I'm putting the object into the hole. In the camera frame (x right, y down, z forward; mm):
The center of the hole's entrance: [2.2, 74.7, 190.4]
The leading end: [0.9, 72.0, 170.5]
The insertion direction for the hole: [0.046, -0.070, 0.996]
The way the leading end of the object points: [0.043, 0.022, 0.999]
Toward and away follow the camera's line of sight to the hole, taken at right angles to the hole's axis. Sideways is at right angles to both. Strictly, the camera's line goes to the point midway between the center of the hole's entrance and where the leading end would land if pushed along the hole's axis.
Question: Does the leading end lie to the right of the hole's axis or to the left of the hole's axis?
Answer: Left

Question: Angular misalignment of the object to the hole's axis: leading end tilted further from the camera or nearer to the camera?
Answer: Further

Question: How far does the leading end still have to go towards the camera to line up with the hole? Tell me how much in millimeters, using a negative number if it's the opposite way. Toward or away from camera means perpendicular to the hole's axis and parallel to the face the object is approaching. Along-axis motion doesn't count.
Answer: -4.0
